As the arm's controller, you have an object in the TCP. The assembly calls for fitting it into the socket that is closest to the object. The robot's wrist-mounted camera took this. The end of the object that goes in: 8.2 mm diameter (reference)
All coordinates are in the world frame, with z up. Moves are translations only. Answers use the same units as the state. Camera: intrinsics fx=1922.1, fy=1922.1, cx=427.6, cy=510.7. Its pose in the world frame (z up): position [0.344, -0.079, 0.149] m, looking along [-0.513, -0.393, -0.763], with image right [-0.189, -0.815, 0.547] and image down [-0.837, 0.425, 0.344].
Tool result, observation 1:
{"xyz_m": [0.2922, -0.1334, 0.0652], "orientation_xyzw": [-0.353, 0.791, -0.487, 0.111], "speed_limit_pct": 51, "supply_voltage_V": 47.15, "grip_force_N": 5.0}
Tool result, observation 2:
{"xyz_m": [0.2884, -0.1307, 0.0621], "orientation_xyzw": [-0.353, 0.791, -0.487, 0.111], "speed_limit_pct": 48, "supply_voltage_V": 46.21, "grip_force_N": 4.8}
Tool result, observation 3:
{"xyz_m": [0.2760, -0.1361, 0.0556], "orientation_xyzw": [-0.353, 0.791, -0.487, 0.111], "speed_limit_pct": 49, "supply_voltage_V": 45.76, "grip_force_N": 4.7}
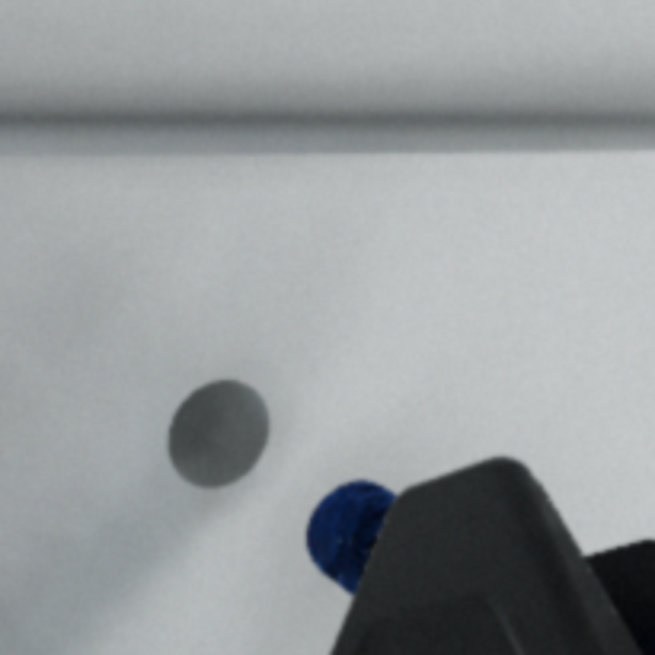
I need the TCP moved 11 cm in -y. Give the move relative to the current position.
[0.0000, -0.1100, 0.0000]

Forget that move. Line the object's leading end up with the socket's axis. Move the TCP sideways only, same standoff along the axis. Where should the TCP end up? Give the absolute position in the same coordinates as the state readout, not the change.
[0.2804, -0.1334, 0.0556]

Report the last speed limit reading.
49%
